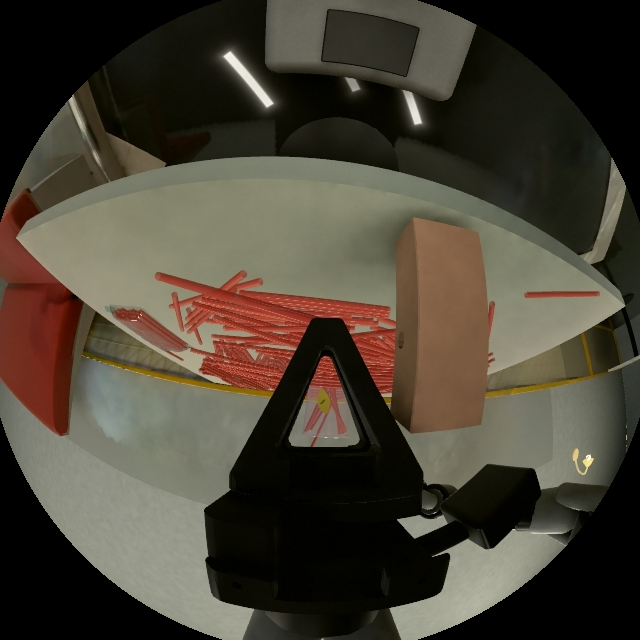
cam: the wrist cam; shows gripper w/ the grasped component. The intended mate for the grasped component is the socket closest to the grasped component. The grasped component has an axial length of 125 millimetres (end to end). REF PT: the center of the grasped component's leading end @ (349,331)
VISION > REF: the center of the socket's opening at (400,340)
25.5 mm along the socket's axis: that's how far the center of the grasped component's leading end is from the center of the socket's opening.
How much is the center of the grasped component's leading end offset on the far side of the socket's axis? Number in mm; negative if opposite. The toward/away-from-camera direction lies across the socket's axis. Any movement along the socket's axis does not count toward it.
1.6
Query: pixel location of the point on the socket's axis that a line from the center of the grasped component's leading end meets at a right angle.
(349,337)
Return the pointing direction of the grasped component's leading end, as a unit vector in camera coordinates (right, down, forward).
[0.96, 0.27, -0.11]
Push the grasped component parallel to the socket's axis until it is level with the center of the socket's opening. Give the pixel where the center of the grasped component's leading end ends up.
(400,334)
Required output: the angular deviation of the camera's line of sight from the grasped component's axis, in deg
88°
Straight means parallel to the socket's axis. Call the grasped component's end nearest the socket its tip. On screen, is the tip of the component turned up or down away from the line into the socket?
down
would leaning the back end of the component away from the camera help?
no
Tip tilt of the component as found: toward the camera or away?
As found, the tip is tilted 5° toward the camera.
